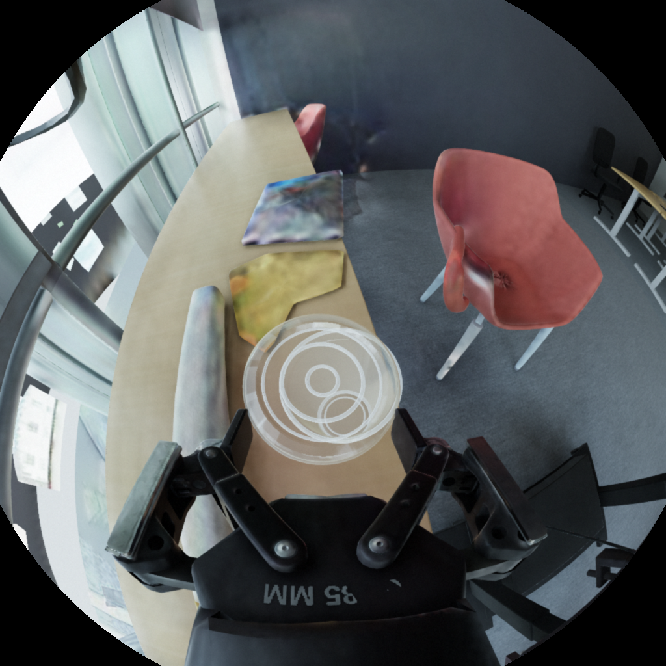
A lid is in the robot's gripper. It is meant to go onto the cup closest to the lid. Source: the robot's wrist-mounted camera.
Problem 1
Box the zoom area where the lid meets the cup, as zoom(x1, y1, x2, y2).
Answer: zoom(190, 270, 450, 530)
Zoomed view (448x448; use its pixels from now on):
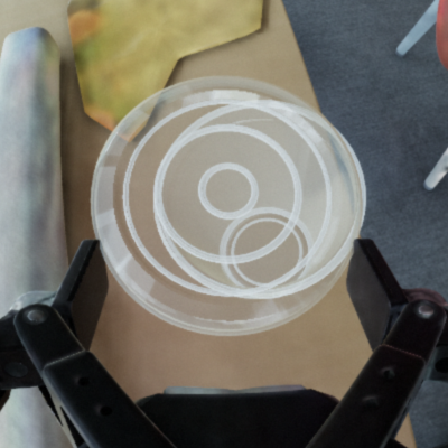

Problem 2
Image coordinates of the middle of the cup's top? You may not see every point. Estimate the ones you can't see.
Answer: (258, 190)

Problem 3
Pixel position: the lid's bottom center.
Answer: (227, 197)

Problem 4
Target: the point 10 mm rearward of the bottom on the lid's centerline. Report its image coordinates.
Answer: (228, 188)

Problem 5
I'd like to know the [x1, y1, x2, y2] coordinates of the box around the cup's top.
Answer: [153, 99, 364, 297]

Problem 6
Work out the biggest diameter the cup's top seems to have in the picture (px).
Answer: 212

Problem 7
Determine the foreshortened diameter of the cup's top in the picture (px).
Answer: 197

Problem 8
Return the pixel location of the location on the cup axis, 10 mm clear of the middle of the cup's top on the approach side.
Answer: (256, 181)

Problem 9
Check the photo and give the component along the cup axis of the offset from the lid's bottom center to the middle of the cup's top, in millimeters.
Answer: 31

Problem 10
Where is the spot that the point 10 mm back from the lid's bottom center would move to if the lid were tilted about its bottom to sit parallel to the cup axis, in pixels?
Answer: (223, 187)

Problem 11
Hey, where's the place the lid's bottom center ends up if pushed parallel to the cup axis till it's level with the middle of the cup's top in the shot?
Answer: (236, 222)

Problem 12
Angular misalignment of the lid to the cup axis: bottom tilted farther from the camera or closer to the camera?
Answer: farther

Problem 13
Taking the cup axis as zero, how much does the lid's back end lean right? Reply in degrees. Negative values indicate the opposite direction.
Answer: 9

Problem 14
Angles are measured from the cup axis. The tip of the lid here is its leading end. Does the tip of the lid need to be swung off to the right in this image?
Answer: Yes.

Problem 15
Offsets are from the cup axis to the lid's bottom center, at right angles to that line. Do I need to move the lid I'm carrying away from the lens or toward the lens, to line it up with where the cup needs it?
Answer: I need to move it away from the lens.

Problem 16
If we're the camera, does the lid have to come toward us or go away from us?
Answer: away from us

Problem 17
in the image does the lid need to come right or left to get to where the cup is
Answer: right
